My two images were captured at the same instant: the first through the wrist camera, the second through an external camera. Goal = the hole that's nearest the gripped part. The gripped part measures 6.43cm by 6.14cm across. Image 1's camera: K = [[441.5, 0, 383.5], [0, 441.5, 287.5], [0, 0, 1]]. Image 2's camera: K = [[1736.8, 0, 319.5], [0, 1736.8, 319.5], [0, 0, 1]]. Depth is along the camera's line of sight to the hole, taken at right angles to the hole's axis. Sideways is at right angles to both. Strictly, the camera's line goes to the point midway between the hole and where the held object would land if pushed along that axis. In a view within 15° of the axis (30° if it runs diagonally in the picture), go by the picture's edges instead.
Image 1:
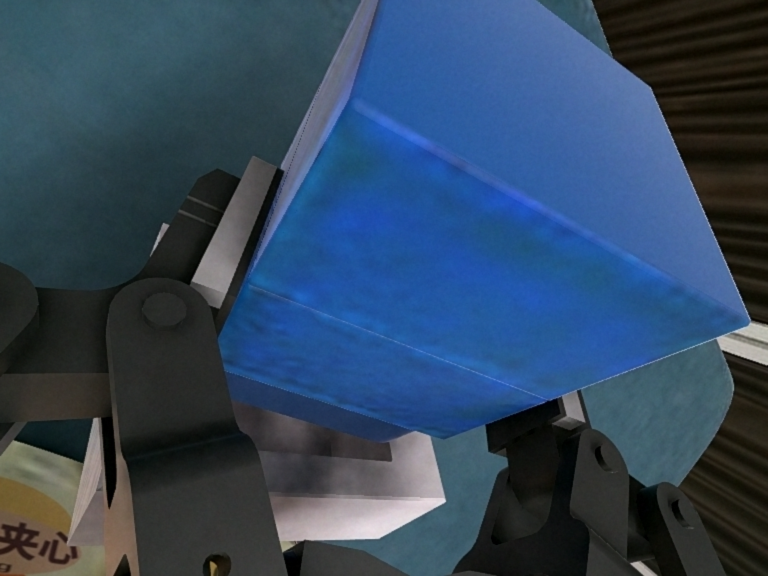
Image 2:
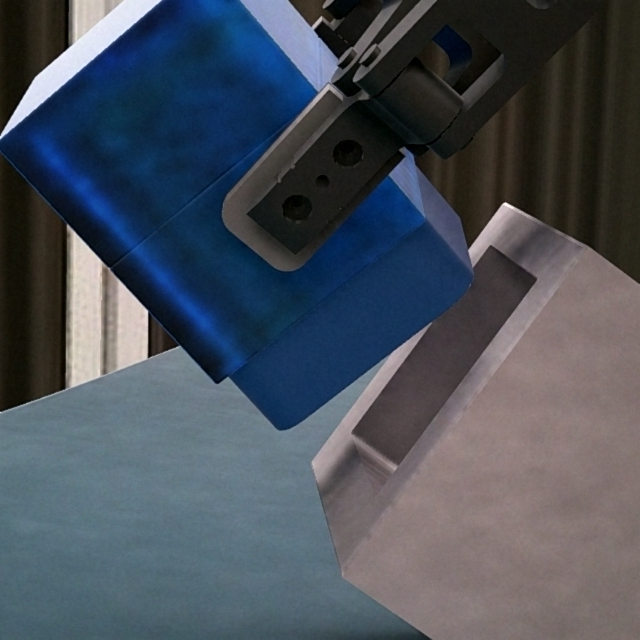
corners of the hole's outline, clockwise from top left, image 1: [209, 269], [366, 314], [392, 462], [186, 444]
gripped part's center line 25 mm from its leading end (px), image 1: [362, 292]
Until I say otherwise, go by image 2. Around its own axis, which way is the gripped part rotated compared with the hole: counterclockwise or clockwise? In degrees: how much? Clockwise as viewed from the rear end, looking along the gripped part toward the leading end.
11° clockwise
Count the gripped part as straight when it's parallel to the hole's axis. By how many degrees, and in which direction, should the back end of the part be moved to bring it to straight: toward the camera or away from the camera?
7°, away from the camera
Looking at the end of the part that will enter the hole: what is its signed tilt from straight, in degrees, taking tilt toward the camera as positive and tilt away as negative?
-7°
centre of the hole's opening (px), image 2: [436, 361]
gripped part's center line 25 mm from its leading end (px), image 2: [306, 246]
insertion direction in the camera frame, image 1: [-0.56, 0.62, 0.56]
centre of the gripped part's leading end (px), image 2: [372, 320]
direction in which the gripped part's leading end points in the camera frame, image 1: [-0.48, 0.46, 0.74]
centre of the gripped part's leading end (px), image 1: [326, 329]
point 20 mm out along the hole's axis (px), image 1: [327, 329]
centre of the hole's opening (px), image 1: [298, 363]
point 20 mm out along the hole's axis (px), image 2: [371, 314]
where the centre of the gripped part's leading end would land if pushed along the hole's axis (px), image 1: [299, 360]
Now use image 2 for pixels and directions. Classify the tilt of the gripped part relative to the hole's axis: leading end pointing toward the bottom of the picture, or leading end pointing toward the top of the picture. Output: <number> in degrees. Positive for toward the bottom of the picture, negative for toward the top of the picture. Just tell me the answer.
12
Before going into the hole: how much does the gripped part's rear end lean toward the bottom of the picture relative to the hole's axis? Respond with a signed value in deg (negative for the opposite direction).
-12
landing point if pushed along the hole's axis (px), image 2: [434, 364]
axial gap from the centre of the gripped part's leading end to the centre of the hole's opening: 18.9 mm
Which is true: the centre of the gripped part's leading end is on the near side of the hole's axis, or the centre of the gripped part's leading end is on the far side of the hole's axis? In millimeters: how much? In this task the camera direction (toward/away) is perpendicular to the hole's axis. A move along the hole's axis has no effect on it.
0.4 mm to the far side
